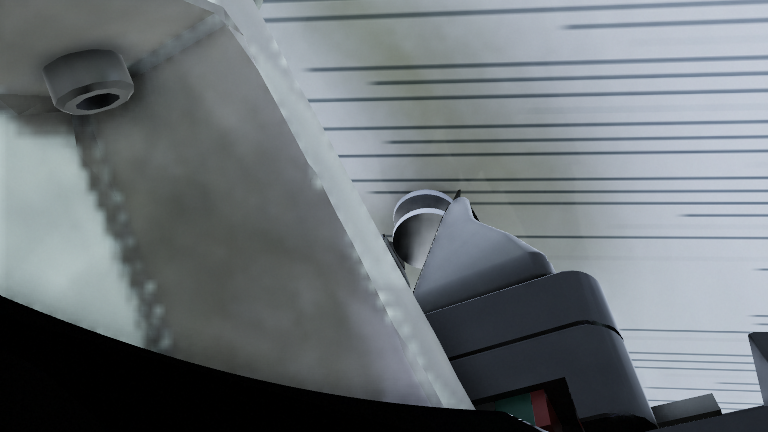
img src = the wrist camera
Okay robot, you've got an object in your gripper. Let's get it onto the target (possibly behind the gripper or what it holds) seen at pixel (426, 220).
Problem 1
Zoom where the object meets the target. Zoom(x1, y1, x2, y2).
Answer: zoom(370, 160, 500, 290)
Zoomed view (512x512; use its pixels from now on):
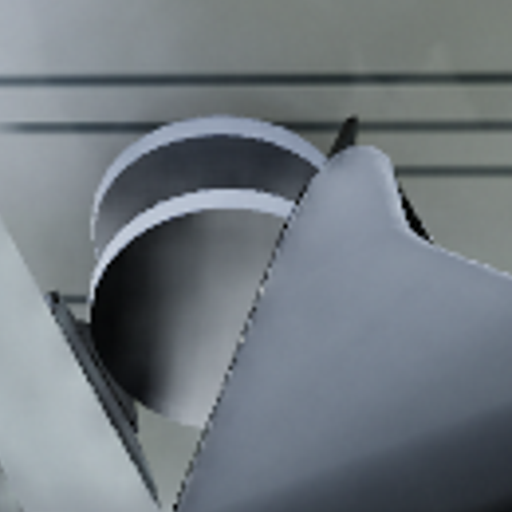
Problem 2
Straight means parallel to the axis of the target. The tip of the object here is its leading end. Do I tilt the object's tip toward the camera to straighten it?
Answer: Yes.
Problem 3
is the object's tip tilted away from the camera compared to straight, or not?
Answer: yes
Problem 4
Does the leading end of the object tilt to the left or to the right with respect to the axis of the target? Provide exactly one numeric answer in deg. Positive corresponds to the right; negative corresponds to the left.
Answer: 0
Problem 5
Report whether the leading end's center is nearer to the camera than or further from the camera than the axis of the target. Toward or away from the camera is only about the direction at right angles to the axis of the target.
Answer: Nearer
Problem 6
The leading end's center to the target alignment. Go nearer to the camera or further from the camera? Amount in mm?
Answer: Further, 2.4 mm
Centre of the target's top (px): (221, 238)
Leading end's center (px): (228, 297)
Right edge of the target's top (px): (354, 241)
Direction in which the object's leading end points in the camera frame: [0.07, -0.56, 0.83]
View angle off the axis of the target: 39°
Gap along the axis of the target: 9.7 mm
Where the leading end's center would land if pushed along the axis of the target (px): (230, 213)
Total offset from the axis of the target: 2.5 mm
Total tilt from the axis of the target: 5°
